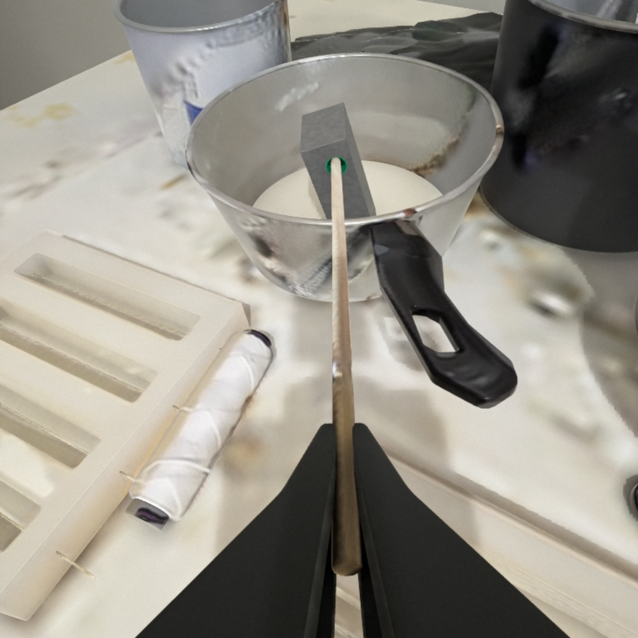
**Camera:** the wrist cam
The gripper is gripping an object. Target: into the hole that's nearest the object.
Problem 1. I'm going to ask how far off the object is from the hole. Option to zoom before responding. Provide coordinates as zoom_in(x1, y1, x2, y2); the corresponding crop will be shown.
zoom_in(280, 100, 380, 200)
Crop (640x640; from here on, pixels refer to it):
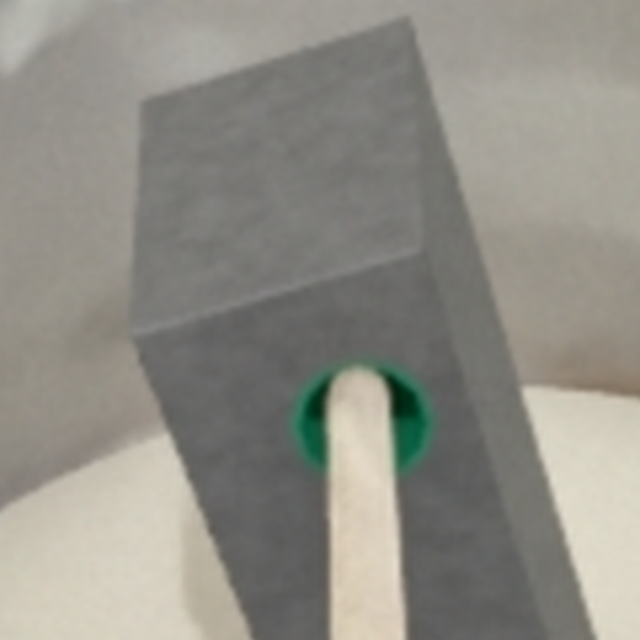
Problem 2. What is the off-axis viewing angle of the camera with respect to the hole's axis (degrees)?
32°
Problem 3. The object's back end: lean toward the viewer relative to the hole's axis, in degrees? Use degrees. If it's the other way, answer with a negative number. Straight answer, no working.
15
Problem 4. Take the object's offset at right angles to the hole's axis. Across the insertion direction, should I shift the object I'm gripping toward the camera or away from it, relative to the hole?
I should shift it away from the camera.
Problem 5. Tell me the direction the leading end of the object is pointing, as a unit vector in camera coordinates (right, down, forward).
[0.02, -0.57, 0.82]
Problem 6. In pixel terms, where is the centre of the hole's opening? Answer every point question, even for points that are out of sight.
(362, 424)
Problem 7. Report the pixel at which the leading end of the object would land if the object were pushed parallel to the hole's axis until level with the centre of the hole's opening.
(358, 384)
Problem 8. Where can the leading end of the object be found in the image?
(358, 394)
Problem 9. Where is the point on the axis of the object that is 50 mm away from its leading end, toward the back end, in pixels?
(363, 601)
